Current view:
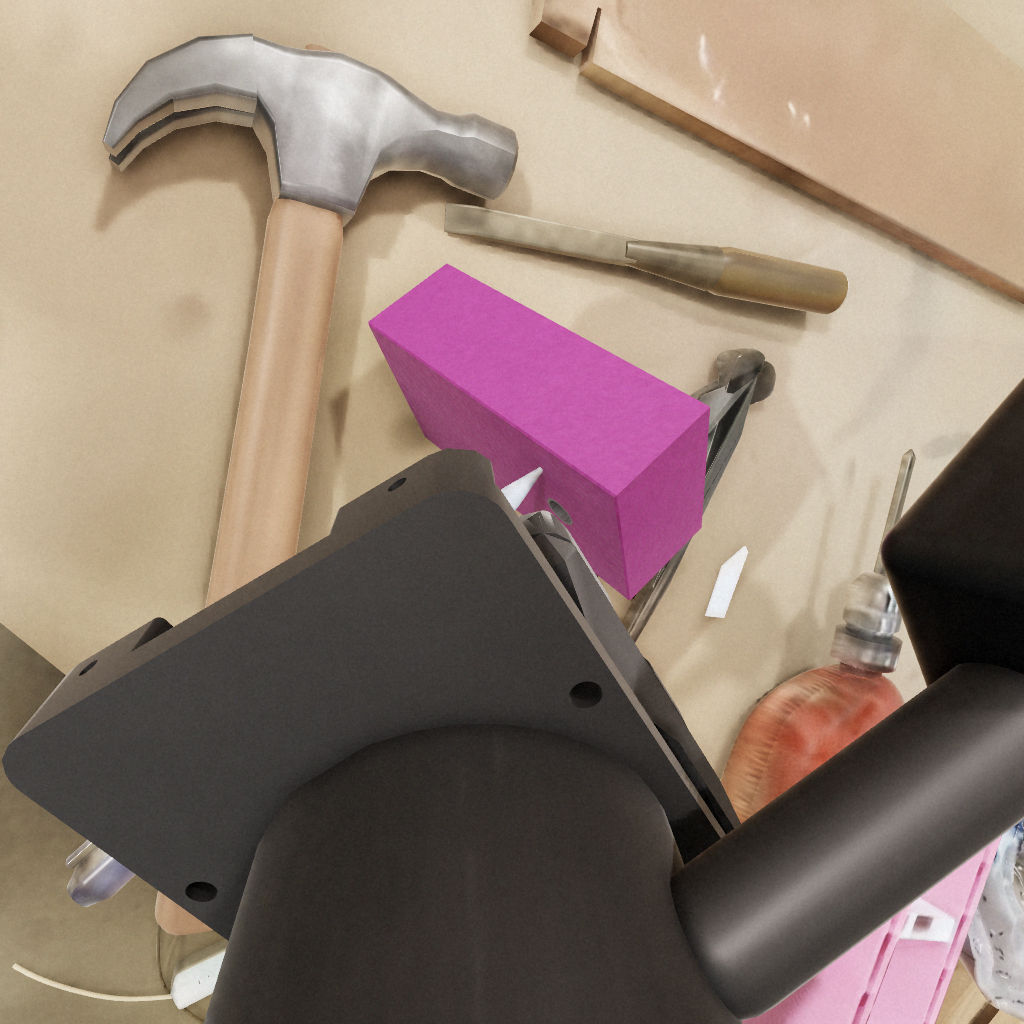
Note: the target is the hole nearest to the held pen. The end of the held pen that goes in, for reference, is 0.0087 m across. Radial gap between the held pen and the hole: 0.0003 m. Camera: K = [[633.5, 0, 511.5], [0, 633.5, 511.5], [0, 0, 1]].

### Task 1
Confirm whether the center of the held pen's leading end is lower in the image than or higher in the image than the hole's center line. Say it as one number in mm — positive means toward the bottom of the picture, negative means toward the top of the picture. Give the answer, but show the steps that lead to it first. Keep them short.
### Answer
Leading end at x=541, y=469, hole at x=559, y=511
Gap along the axis ≈ 0.4 mm
Pushed straight in, it lands at x=542, y=468
Its miss has a component of 43.9 px toward the top of the picture
Scale that way ≈ 3.24 px/mm
Offset = 43.9 / 3.24 = 13.5 mm
Answer: -13.5

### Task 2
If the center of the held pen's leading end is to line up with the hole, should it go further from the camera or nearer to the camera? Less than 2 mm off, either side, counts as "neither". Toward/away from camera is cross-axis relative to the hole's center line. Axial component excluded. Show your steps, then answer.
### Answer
Leading end at x=541, y=469, hole at x=559, y=511
Gap along the axis ≈ 0.4 mm
Pushed straight in, it lands at x=542, y=468
Its miss has a component of 16.0 px nearer to the camera
Scale that way ≈ 1.01 px/mm
Offset = 16.0 / 1.01 = 15.8 mm
Answer: Further

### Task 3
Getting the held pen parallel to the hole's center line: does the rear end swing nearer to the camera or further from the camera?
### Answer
Further
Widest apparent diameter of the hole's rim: 30 px
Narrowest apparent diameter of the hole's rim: 9 px
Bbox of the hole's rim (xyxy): [549, 500, 570, 522]
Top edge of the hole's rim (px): x=549, y=500
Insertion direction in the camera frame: [0.72, -0.65, 0.24]
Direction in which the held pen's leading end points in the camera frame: [0.68, -0.64, 0.36]
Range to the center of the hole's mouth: 20.4 cm
